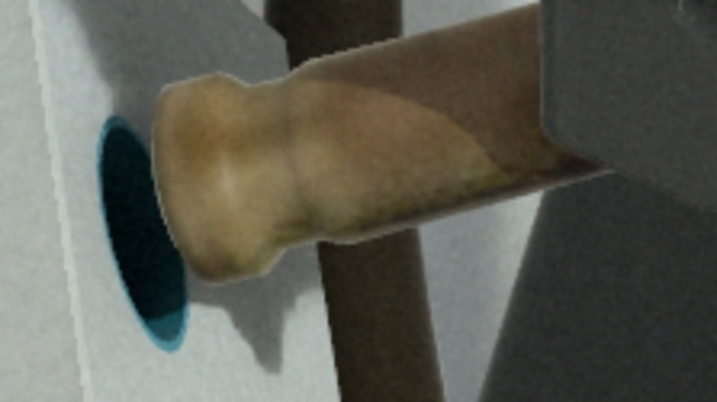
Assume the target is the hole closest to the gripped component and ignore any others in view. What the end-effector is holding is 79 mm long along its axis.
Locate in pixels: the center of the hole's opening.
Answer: x=143, y=233

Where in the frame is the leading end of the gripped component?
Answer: x=176, y=189

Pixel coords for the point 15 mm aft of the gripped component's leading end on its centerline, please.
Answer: x=368, y=138

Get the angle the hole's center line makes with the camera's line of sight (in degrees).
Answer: 72

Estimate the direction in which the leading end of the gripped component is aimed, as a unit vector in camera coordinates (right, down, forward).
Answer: [-0.91, 0.25, 0.32]

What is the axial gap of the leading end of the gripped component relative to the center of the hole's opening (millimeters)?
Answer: 3.9

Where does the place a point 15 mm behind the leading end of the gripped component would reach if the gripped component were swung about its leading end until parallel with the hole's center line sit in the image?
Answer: x=367, y=135

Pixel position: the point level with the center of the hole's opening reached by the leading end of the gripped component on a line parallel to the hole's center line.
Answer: x=128, y=202

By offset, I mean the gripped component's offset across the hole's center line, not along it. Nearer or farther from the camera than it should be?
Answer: nearer

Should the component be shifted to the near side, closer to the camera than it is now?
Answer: No

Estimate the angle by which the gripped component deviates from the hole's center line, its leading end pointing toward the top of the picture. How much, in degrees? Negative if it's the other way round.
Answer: 1

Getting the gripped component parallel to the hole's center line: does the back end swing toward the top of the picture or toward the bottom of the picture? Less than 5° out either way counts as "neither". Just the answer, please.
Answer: neither

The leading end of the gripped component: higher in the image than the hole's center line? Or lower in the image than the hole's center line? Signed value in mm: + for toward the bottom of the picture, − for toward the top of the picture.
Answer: -2.5
